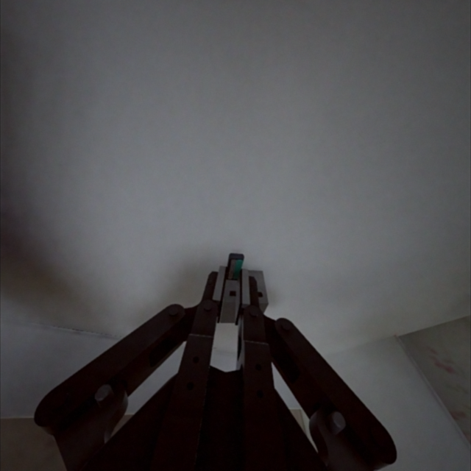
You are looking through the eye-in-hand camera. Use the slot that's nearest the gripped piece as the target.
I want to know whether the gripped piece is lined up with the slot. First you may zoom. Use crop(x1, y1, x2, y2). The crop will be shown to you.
crop(180, 230, 280, 330)
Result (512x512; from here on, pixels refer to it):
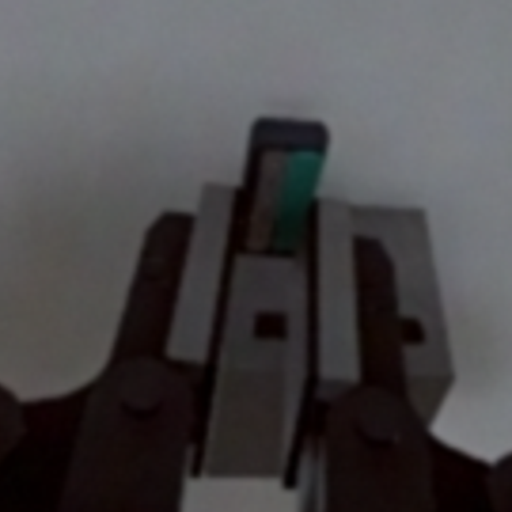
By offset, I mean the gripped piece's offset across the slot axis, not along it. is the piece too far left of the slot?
yes
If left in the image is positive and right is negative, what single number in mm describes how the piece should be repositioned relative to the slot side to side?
-6 mm
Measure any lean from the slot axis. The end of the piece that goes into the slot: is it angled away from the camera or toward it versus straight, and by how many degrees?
Away from the camera, 11°
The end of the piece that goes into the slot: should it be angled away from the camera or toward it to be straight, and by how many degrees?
Toward the camera, 11°
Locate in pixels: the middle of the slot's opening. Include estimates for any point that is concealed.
(281, 325)
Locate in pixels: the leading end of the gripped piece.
(264, 243)
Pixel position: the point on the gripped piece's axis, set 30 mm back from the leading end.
(283, 160)
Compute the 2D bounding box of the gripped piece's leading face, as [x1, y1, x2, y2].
[232, 229, 297, 259]
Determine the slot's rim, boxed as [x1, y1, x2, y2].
[250, 311, 313, 340]
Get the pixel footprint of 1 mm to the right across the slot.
5.2
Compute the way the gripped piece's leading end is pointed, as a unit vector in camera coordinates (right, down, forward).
[-0.11, 0.60, 0.79]
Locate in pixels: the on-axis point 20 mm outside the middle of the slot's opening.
(295, 267)
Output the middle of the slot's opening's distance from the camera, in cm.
18.3 cm
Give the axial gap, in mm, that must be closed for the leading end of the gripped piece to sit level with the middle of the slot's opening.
26 mm
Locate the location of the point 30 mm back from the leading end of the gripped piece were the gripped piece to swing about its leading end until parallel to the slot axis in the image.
(286, 128)
